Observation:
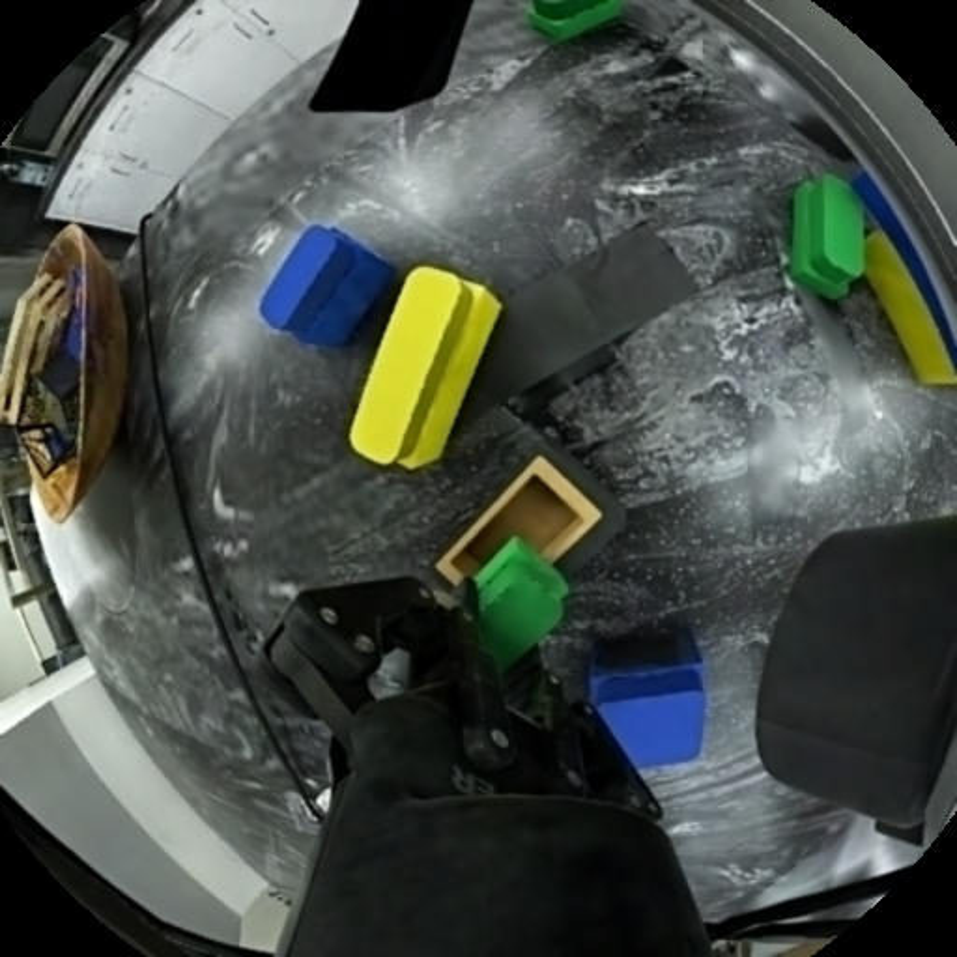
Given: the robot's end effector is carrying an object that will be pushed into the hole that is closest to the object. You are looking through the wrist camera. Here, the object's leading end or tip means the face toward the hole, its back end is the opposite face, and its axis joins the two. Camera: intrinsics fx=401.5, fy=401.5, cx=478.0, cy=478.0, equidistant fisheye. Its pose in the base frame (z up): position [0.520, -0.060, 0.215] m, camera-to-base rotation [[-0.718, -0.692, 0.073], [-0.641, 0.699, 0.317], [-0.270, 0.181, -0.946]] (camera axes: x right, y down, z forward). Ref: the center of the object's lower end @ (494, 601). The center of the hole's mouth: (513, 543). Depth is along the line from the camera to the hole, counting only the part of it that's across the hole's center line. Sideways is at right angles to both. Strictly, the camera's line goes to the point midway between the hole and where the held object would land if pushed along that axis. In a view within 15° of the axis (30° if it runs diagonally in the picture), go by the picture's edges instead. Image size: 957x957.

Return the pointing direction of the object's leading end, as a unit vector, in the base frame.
[0.17, 0.20, -0.97]
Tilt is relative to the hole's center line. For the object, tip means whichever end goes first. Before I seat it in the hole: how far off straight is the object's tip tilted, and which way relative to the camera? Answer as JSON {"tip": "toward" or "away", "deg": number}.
{"tip": "away", "deg": 8}
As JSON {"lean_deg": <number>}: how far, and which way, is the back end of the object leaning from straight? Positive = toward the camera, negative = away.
{"lean_deg": 8}
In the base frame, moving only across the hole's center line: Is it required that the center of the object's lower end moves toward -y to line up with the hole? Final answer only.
Yes
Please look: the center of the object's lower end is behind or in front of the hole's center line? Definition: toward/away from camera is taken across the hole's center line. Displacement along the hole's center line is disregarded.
Behind
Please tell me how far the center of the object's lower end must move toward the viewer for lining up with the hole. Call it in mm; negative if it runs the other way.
27.9
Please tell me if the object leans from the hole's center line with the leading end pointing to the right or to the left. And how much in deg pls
Left, 13°
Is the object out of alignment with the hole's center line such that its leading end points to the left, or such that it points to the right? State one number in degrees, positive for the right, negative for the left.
-13
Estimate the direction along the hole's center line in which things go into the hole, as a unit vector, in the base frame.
[0.00, 0.00, -1.00]
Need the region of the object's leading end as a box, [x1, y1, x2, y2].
[428, 534, 563, 658]
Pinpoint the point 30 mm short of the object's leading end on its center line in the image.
(496, 632)
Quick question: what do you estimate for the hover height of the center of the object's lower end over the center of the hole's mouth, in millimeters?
9.0 mm
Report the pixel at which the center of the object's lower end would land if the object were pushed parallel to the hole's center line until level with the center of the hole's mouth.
(498, 593)
